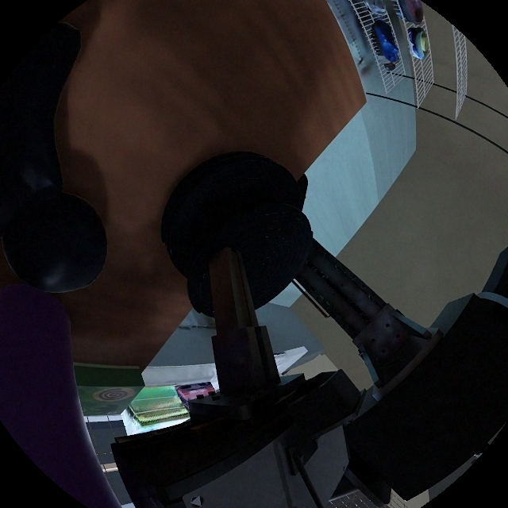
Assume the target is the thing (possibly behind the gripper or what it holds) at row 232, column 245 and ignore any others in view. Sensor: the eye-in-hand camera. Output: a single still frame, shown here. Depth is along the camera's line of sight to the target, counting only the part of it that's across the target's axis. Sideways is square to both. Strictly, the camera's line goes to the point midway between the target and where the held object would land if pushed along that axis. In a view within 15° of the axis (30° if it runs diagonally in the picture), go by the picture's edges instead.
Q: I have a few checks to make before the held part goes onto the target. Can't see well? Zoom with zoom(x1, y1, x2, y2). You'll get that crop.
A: zoom(100, 110, 350, 360)
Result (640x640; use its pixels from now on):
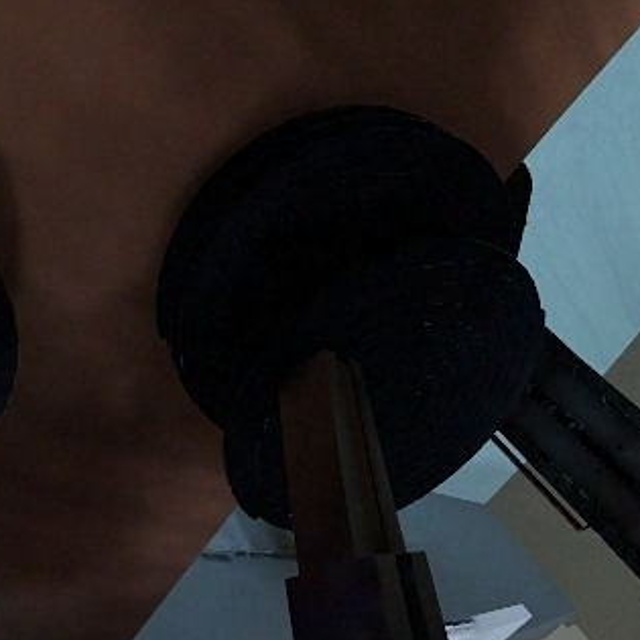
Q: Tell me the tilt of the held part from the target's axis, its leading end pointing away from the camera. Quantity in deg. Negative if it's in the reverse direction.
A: -1
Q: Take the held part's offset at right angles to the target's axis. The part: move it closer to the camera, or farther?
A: Closer
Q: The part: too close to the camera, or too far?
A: Too far
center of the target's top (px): [371, 313]
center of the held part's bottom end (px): [400, 405]
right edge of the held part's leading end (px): [534, 283]
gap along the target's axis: 18.0 mm
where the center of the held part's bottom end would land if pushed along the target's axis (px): [371, 372]
